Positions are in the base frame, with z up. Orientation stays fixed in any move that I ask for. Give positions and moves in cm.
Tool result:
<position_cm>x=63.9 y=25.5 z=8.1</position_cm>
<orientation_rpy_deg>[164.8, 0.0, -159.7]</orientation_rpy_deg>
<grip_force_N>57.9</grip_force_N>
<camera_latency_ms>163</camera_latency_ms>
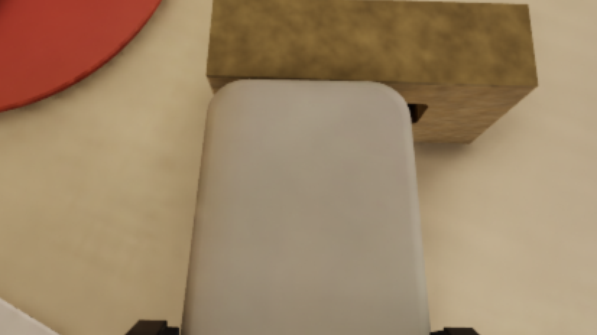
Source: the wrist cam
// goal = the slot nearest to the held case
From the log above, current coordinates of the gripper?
x=63.9 y=25.5 z=8.1
